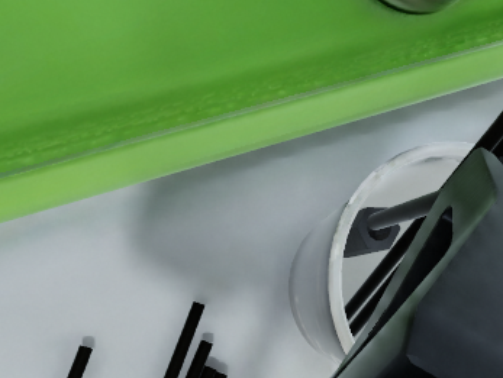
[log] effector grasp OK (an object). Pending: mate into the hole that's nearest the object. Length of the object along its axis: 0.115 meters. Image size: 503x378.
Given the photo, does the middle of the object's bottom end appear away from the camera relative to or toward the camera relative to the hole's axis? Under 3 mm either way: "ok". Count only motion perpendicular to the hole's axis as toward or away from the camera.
toward

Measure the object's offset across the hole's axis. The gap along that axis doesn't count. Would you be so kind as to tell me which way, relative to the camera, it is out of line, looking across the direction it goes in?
Toward the camera

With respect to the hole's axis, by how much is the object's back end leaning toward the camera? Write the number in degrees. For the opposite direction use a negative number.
0
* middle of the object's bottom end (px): (374, 221)
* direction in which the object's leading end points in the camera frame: [-0.29, 0.30, 0.91]
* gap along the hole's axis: 24.3 mm
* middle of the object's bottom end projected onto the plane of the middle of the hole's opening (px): (349, 230)
